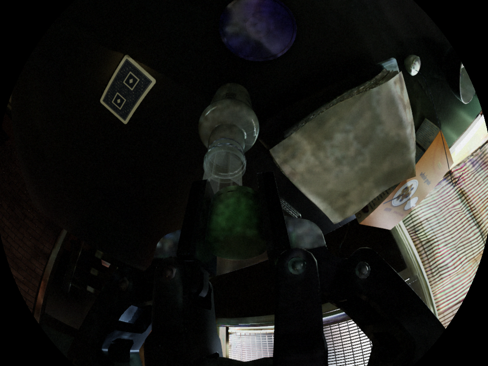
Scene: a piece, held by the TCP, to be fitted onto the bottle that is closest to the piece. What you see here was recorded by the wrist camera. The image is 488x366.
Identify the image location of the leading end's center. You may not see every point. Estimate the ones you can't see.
(237, 205)
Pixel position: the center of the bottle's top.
(222, 190)
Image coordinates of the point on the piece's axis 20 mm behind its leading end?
(237, 241)
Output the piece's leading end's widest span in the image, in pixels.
53 px
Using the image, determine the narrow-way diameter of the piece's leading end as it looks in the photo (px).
36 px
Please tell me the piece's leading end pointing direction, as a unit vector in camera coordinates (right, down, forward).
[-0.02, -0.63, 0.77]
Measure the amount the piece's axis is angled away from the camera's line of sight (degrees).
46.7°
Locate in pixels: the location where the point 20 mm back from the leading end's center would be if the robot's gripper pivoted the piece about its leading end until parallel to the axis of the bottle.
(237, 243)
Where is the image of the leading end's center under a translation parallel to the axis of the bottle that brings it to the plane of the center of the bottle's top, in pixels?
(237, 195)
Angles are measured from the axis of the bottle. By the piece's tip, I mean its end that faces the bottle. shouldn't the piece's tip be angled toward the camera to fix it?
yes
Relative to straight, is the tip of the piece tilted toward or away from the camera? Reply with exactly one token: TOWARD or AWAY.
AWAY
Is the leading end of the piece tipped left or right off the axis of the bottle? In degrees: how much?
Right, 0.8°
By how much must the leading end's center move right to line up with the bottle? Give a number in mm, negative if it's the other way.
-7
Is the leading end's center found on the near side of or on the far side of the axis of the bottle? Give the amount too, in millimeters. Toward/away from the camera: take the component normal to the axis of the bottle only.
Far side, 3 mm
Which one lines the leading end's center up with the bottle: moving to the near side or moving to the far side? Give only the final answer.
Near side
